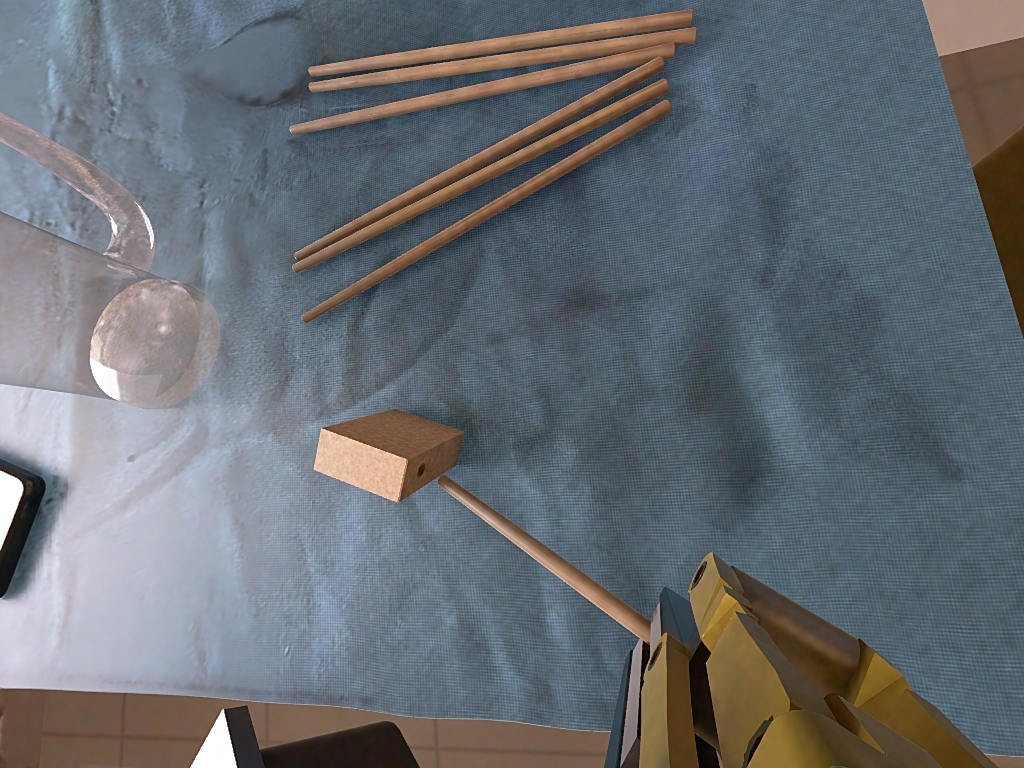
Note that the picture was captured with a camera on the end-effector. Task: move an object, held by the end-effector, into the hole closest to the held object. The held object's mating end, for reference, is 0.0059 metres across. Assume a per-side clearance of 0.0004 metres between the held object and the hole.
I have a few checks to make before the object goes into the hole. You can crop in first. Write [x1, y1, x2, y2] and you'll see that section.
[410, 440, 510, 540]
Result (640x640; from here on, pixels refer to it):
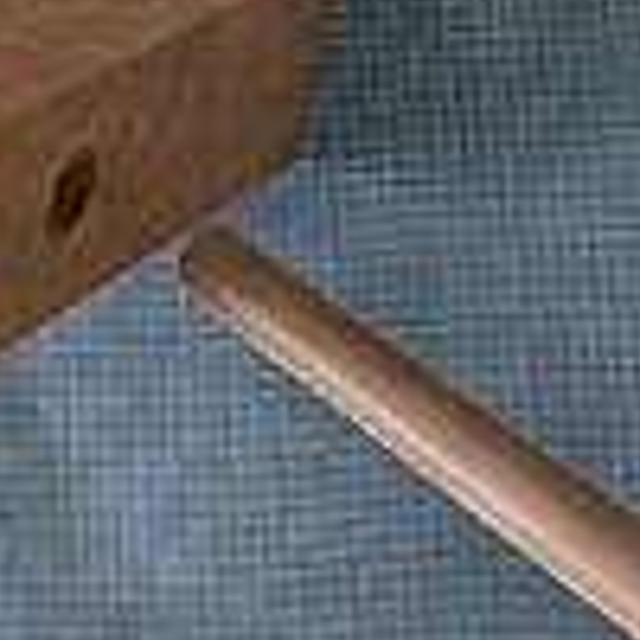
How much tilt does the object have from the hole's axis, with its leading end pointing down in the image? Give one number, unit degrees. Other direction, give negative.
-13.6
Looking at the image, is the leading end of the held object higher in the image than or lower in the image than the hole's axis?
Lower
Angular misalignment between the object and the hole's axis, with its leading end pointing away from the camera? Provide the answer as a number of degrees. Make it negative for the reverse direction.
11.0
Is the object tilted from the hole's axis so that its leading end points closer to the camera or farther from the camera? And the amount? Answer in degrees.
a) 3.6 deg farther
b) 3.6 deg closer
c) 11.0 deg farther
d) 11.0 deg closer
c
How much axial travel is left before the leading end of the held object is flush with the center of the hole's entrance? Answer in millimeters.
6.7 mm
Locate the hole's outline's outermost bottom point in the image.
(53, 242)
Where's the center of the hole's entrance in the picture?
(72, 193)
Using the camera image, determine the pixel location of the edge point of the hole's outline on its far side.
(89, 200)
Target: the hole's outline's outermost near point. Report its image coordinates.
(54, 187)
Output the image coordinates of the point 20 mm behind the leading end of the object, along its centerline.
(411, 407)
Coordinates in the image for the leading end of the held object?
(198, 250)
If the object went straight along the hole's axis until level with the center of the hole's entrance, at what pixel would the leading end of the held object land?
(112, 218)
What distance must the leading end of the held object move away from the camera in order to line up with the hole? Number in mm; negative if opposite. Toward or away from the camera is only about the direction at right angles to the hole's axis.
-8.6
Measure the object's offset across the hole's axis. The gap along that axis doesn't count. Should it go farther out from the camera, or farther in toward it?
Farther in toward the camera, 8.6 mm.
